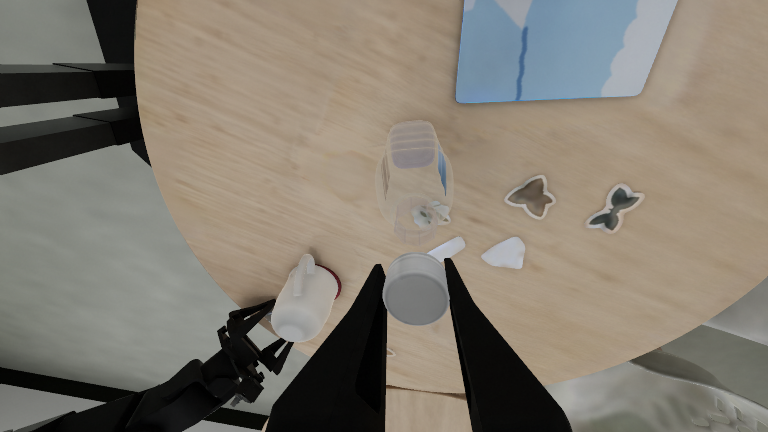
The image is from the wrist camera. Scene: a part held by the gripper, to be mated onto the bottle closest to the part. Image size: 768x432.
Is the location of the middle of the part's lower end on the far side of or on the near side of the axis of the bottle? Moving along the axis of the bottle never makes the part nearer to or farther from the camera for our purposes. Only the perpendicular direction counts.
far side
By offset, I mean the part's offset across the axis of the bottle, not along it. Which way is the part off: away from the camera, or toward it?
away
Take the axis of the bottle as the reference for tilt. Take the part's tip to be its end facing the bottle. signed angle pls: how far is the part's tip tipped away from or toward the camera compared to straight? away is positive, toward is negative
+8°
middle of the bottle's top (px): [415, 228]
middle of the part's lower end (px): [416, 275]
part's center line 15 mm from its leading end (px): [416, 292]
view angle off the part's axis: 33 degrees
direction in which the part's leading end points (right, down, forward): [0.13, -0.35, 0.93]
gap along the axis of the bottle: 24.8 mm
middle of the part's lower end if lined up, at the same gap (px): [416, 253]
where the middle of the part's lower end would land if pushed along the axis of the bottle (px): [415, 249]
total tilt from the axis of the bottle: 9 degrees
